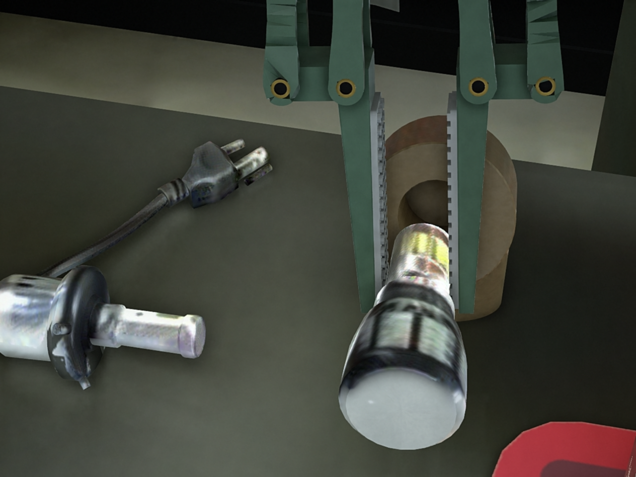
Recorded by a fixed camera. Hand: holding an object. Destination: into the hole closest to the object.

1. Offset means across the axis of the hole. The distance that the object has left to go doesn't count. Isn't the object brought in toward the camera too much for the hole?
No
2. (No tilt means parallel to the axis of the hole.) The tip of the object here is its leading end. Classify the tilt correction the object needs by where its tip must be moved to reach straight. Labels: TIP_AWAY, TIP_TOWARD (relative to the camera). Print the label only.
TIP_AWAY
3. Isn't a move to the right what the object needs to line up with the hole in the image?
Yes
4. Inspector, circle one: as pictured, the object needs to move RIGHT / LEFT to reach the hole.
Right
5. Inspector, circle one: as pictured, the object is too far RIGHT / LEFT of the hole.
Left
